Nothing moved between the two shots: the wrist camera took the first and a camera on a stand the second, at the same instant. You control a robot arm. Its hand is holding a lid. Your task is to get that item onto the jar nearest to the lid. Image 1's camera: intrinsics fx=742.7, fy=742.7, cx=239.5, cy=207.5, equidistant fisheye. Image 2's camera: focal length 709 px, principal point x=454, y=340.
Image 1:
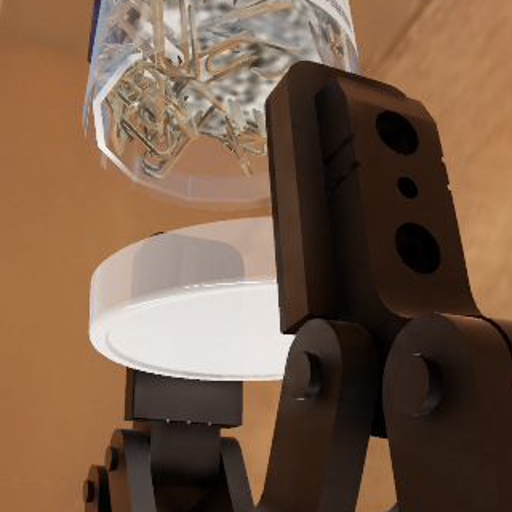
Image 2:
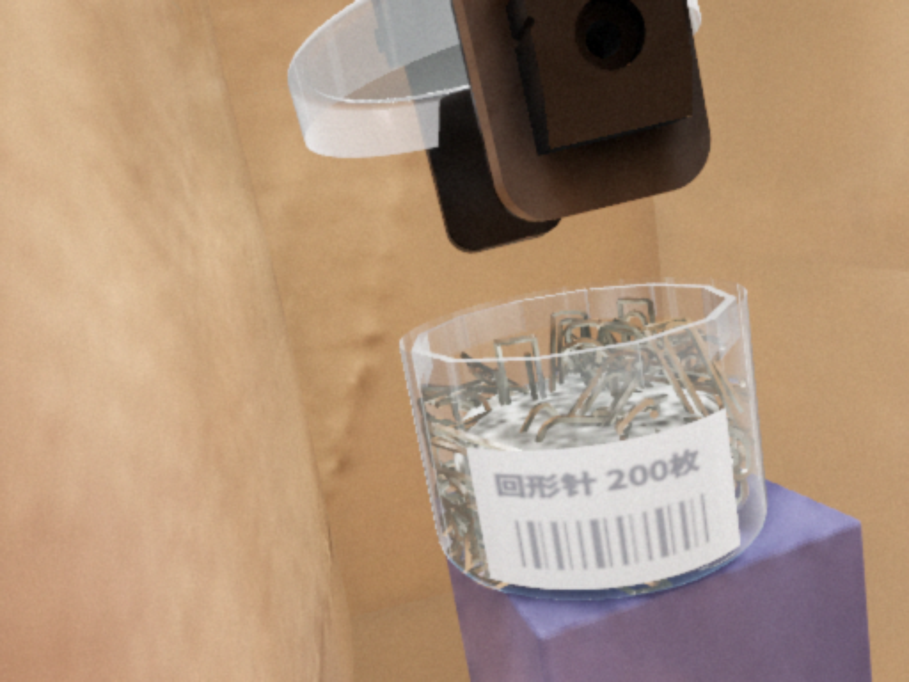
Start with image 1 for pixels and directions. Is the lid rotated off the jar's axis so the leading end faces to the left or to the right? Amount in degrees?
left, 1 degree

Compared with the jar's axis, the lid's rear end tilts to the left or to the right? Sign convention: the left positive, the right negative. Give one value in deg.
-1

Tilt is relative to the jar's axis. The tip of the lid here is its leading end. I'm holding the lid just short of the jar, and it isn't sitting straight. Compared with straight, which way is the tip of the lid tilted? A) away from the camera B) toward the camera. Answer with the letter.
B

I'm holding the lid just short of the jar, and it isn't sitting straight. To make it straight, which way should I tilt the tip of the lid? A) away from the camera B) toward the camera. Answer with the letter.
A

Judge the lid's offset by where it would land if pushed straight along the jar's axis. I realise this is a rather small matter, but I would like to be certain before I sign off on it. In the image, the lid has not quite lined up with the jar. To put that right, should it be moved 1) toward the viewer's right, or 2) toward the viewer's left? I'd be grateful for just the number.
2
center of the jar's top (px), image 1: x=224, y=128
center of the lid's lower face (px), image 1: x=266, y=290
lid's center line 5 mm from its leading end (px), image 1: x=268, y=319
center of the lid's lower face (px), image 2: x=497, y=94
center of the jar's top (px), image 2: x=566, y=316
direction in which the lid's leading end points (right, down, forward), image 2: [0.27, 0.96, 0.09]
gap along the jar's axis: 34.8 mm
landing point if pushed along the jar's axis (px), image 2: x=534, y=327
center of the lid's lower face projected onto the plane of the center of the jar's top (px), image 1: x=260, y=126

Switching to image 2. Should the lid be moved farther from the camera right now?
Yes

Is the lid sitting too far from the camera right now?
No
